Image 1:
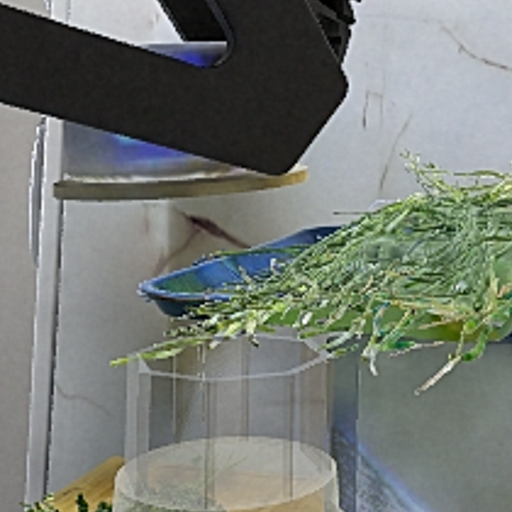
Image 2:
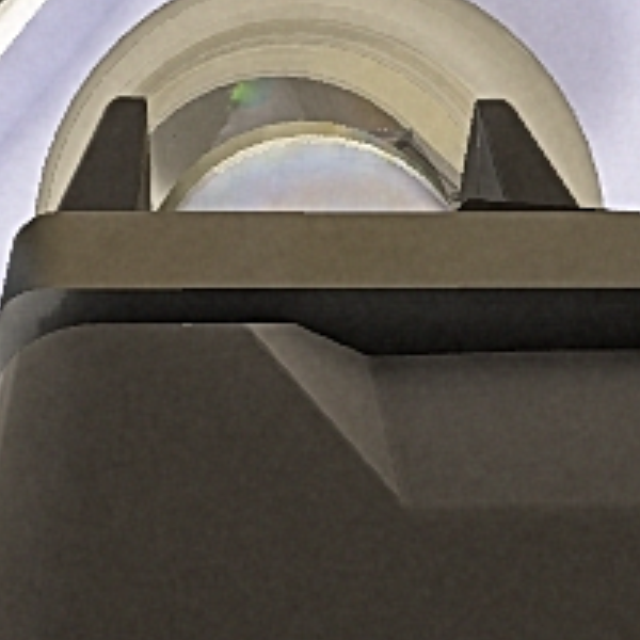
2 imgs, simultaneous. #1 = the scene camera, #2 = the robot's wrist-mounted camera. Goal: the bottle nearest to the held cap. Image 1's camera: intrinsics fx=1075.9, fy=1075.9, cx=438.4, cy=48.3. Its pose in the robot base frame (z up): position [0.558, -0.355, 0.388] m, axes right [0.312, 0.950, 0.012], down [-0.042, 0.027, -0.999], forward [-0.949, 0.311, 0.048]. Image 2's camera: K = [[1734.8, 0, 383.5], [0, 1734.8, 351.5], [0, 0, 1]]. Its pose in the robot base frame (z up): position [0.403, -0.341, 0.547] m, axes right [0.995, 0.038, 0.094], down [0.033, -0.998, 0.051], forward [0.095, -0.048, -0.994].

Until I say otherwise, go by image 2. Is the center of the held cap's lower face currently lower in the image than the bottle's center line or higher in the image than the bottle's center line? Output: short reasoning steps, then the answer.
Leading end at [306, 288], bottle at [373, 239]
Gap along the axis ≈ 20.5 mm
Pushed straight on, it lands at [297, 285]
Its miss has a component of 46.6 px down in the image
Scale that way ≈ 9.06 px/mm
Offset = 46.6 / 9.06 = 5.1 mm
Answer: Lower

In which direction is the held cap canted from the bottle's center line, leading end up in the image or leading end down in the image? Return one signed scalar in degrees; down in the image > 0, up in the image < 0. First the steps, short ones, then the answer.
Leading end at [306, 288]
10 mm back along its center line: [311, 297]
If it were straight, that would be at [311, 290]
The difference has a component of 7.0 px down in the image
At about 10.77 px/mm, that's 7.0 / 10.77 = 0.6 mm
Its back end leans asin(0.6 / 10) = 3° that way, so its leading end points up in the image
Answer: -3
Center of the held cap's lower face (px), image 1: [184, 186]
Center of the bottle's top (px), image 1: [230, 354]
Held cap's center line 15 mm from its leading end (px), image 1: [179, 72]
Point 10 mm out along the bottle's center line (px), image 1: [232, 274]
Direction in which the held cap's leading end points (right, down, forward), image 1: [0.05, 1.00, -0.03]
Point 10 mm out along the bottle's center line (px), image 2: [381, 237]
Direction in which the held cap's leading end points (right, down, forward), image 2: [-0.09, -0.12, 0.99]
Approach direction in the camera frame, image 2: [-0.09, -0.05, 0.99]
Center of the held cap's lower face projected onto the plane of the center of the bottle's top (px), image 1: [180, 343]
